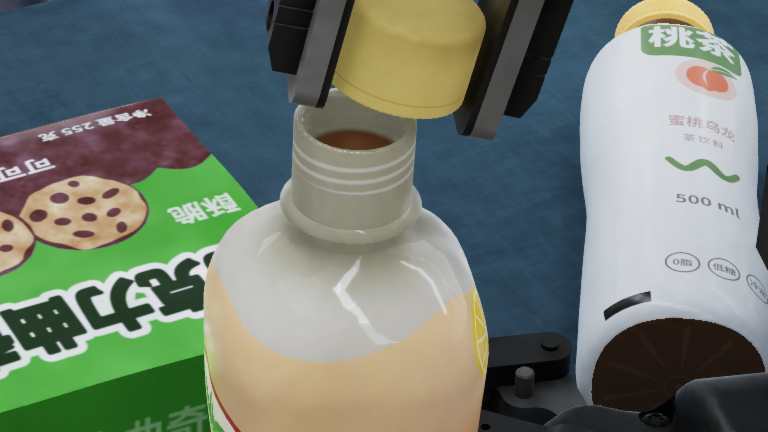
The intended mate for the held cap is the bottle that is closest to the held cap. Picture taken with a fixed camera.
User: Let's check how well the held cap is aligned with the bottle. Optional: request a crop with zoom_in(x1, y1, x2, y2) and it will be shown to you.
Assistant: zoom_in(200, 0, 530, 330)
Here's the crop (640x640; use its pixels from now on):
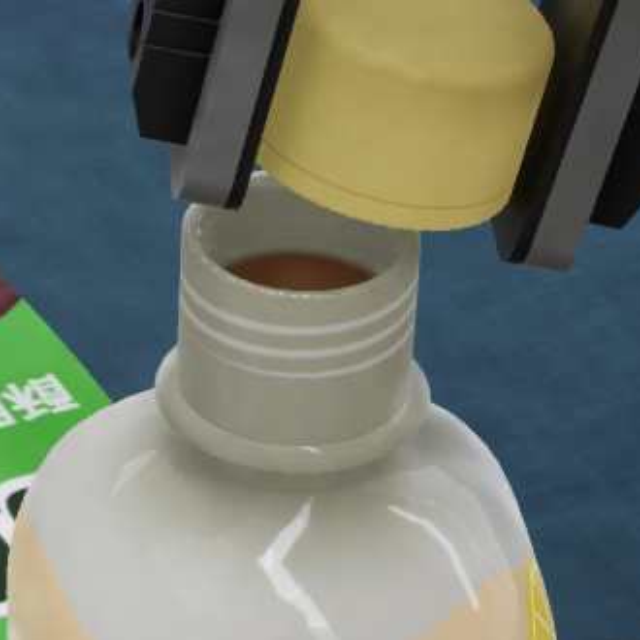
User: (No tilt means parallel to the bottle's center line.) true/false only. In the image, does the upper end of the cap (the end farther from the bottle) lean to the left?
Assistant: false
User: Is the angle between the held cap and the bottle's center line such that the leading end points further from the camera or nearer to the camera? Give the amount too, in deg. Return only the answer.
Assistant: 3° nearer
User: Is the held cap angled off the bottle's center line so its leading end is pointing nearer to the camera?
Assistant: yes
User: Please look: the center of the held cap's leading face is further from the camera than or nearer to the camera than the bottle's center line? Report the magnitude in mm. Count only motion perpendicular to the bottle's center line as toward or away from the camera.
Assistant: 2.8 mm further
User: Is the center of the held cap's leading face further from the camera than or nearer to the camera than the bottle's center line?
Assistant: further
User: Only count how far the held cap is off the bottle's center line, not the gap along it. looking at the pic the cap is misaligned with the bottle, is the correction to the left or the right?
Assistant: to the left
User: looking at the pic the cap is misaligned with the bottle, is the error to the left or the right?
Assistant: to the right
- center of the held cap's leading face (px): (372, 154)
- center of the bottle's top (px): (301, 231)
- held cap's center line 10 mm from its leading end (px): (397, 74)
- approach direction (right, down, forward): [-0.05, 0.82, 0.57]
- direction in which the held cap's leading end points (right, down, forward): [-0.26, 0.82, 0.51]
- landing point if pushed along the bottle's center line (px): (368, 221)
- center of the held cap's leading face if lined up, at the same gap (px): (304, 164)
